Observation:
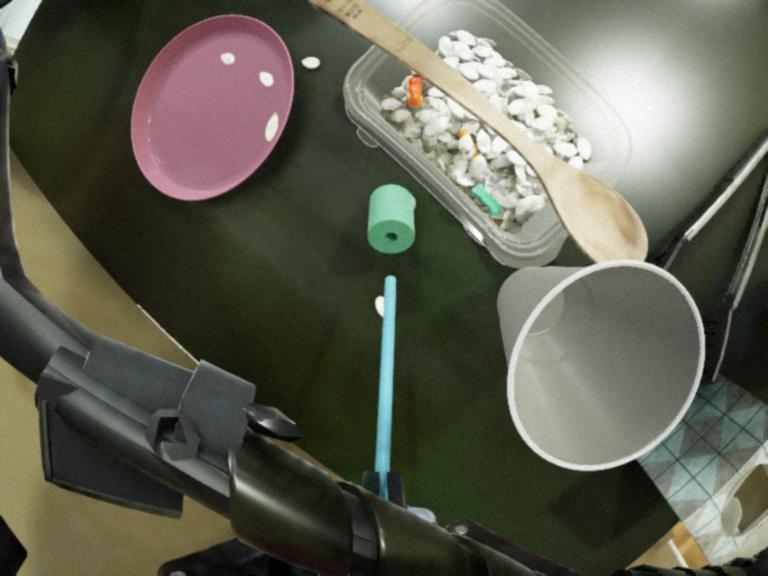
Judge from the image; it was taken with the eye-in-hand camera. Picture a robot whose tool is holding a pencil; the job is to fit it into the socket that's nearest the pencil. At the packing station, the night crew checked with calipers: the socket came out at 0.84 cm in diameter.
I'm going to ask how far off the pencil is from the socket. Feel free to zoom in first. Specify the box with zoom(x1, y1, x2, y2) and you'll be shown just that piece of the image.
zoom(330, 220, 460, 350)
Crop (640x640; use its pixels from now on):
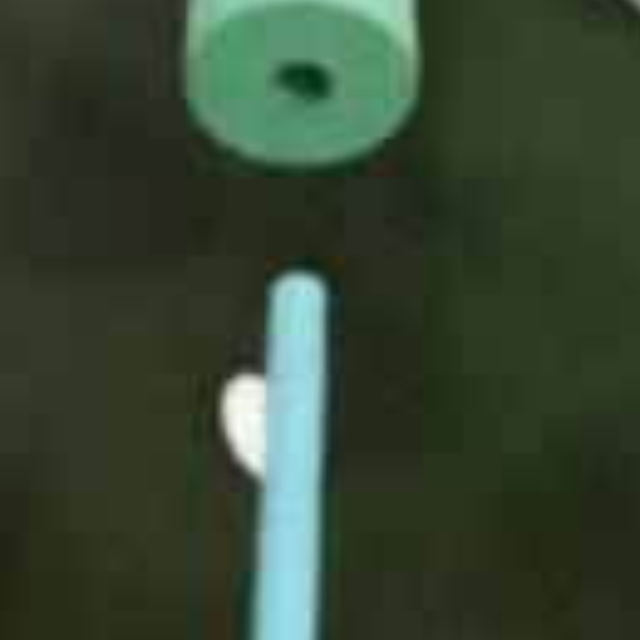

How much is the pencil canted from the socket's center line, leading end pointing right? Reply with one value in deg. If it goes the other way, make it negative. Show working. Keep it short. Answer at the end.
Leading end at (298, 287)
50 mm back along its center line: (284, 635)
If it were straight, that would be at (295, 632)
The difference has a component of 11.1 px left
At about 9.08 px/mm, that's 11.1 / 9.08 = 1.2 mm
Its back end leans asin(1.2 / 50) = 1° that way, so its leading end points right
Answer: 1

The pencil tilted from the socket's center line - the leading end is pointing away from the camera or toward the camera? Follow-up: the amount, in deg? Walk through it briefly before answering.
Leading end at (298, 287)
50 mm back along its center line: (284, 635)
If it were straight, that would be at (295, 632)
The difference has a component of 2.9 px away from the camera
At about 4.59 px/mm, that's 2.9 / 4.59 = 0.6 mm
Its back end leans asin(0.6 / 50) = 1° that way, so its leading end points toward the camera
Answer: Toward, 1°

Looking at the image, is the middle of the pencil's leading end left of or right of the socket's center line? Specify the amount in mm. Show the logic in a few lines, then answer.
Leading end at (298, 287), socket at (300, 85)
Gap along the axis ≈ 30.5 mm
Pushed straight in, it lands at (300, 118)
Its miss has a component of 0.0 px left
Scale that way ≈ 7.41 px/mm
Offset = 0.0 / 7.41 = 0.0 mm
Answer: 0.0 mm

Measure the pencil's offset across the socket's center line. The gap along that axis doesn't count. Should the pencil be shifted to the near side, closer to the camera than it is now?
Yes

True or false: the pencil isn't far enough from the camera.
False

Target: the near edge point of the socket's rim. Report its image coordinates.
(300, 62)

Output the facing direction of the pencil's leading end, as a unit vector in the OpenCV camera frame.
[0.04, -0.78, 0.62]

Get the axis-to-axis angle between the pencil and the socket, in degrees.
2°
